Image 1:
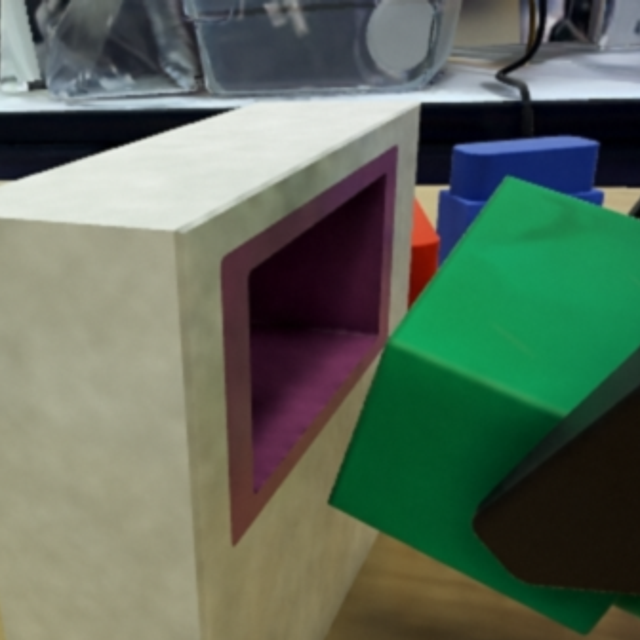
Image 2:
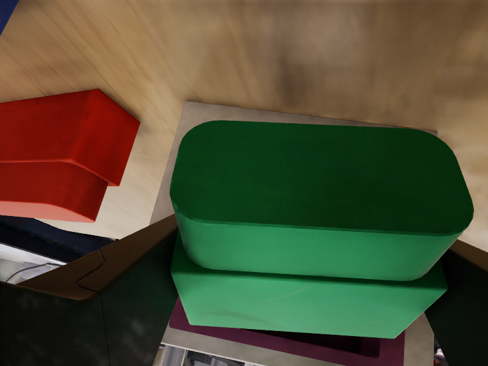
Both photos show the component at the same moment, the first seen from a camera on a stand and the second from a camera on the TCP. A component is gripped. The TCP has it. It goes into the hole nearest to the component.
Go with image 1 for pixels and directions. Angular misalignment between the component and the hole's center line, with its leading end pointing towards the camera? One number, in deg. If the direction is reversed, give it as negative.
+5
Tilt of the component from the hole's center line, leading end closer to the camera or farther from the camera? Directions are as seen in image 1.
closer
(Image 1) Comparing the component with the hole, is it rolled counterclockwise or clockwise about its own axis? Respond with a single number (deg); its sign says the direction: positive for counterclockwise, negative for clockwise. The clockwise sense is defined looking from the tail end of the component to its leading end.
+8
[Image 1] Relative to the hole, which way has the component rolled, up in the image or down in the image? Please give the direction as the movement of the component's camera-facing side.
down
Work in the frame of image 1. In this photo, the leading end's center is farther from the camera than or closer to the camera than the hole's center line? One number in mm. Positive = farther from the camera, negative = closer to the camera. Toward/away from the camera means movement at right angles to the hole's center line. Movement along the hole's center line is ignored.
-0.1
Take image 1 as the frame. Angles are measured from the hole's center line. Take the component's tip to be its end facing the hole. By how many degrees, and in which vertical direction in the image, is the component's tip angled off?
16° up
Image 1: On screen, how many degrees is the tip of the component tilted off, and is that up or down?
16°, up
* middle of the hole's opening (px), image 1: [329, 312]
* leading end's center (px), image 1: [424, 325]
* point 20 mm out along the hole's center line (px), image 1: [449, 326]
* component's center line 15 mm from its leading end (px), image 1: [516, 362]
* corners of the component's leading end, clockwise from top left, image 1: [507, 173], [447, 316], [325, 506], [386, 339]
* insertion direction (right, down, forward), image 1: [-0.88, -0.15, 0.46]
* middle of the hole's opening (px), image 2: [289, 288]
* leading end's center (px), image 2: [290, 283]
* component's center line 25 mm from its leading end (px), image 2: [299, 246]
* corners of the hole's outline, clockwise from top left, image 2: [212, 228], [385, 258], [379, 359], [191, 319]
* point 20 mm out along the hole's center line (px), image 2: [290, 282]
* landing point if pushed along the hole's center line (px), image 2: [289, 288]
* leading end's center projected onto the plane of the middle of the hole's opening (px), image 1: [328, 313]
